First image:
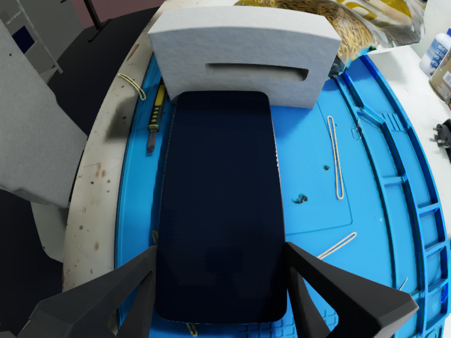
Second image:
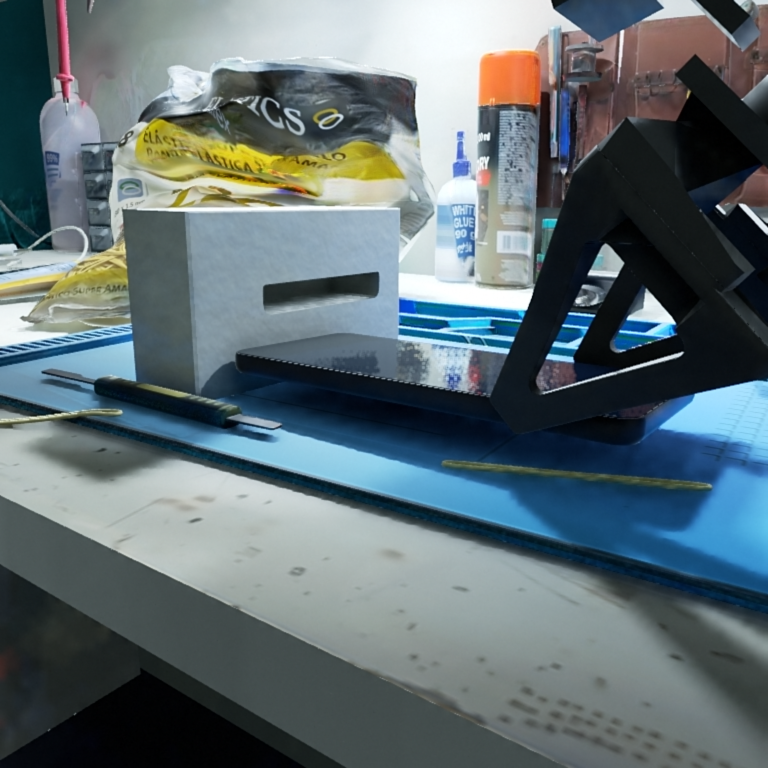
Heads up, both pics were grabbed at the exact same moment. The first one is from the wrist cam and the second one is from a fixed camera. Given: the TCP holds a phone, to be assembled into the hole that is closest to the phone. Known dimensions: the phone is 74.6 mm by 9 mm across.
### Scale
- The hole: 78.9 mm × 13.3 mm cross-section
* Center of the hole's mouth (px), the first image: (257,71)
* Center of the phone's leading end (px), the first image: (222,93)
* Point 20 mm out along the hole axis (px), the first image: (258,88)
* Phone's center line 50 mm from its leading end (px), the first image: (222,143)
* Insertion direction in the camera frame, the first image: [0.06, -0.91, 0.41]
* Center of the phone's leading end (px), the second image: (289,349)
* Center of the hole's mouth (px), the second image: (326,291)
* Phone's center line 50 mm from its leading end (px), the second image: (379,363)
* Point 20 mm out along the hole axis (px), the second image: (358,295)
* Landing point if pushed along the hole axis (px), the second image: (285,348)
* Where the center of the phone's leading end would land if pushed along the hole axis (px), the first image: (223,91)

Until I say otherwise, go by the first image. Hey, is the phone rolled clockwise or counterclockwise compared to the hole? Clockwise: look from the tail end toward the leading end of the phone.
Clockwise

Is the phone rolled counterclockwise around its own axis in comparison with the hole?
No

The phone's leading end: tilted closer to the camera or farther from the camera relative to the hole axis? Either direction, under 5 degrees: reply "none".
none

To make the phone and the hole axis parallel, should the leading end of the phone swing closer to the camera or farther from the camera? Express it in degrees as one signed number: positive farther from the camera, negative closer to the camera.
-1

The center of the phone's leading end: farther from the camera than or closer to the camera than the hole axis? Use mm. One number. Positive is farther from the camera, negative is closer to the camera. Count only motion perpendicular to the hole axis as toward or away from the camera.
23.0

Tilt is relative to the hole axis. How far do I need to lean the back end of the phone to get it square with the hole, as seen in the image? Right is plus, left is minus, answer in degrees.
-3°

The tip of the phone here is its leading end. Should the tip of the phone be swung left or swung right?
It should be swung right.
